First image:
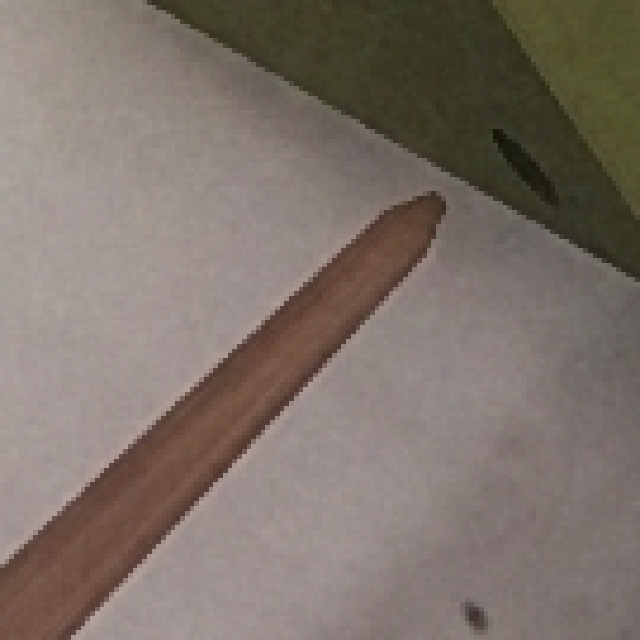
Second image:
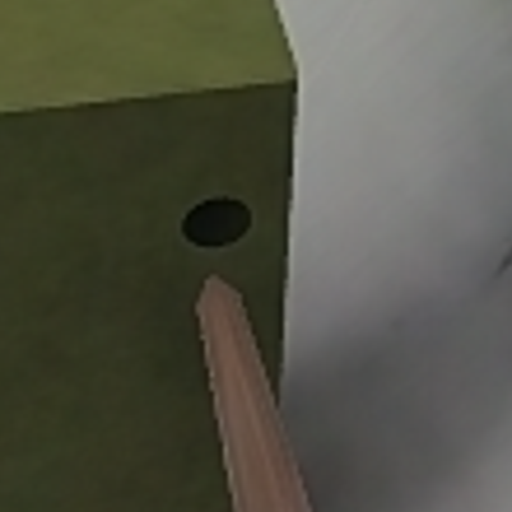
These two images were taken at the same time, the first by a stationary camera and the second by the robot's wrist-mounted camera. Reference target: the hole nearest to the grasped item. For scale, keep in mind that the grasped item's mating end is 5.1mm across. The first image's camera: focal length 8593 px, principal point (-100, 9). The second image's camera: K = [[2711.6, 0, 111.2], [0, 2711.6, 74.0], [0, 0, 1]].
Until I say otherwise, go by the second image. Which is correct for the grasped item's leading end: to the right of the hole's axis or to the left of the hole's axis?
Left
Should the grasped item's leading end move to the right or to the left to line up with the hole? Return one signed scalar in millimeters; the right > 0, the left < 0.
1.6
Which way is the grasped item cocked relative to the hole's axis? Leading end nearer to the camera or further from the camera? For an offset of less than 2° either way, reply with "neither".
Further
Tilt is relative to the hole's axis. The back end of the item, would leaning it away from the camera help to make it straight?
Yes
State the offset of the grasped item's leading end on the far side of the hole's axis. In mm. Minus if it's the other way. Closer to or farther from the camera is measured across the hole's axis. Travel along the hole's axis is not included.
1.8
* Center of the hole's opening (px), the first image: (526, 168)
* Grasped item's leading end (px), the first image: (438, 199)
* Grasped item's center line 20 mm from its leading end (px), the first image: (215, 423)
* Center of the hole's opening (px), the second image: (217, 223)
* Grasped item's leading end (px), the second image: (213, 282)
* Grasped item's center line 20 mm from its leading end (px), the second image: (250, 424)
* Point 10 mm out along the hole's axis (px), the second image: (239, 307)
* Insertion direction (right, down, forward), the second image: [-0.16, -0.66, 0.73]
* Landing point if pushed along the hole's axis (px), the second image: (202, 241)
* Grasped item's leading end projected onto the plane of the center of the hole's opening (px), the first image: (501, 145)
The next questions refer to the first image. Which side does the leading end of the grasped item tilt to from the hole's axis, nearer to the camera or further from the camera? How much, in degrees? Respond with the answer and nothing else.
12° further
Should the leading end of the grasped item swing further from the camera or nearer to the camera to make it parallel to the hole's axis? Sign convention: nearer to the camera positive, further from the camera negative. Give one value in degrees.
12
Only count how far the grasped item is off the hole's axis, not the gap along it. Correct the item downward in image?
Yes
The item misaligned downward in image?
No
